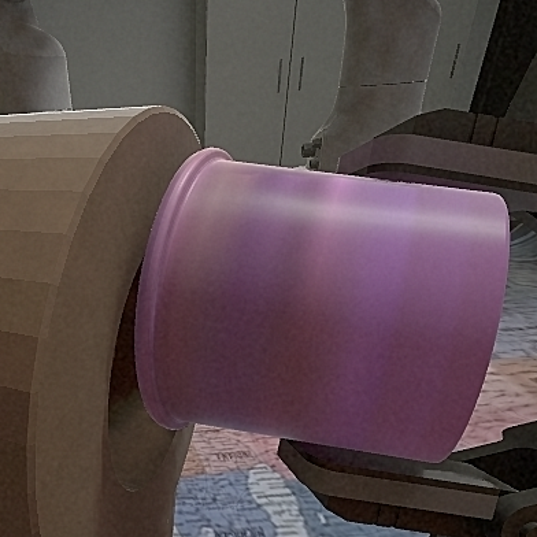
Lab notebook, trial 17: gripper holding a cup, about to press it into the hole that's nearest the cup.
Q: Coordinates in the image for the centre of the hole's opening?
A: (164, 358)
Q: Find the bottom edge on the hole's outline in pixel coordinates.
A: (145, 485)
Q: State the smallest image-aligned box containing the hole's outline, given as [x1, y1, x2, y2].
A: [108, 226, 198, 491]
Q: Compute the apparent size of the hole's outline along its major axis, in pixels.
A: 268 px
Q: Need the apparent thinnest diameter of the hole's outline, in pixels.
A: 80 px
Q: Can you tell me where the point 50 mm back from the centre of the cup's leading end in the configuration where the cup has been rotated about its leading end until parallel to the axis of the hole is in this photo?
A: (432, 320)
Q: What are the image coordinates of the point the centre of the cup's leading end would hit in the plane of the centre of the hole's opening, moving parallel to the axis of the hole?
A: (170, 291)
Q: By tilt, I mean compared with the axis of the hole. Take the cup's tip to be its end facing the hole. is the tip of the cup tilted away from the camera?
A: yes
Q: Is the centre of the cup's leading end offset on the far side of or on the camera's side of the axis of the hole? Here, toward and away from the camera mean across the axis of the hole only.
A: Camera's side
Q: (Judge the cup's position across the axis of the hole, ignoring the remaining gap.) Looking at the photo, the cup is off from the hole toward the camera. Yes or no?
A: Yes
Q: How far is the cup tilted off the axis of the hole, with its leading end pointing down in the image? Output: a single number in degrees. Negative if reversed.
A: -2
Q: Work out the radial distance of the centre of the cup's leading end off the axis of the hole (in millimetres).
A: 18.1 mm
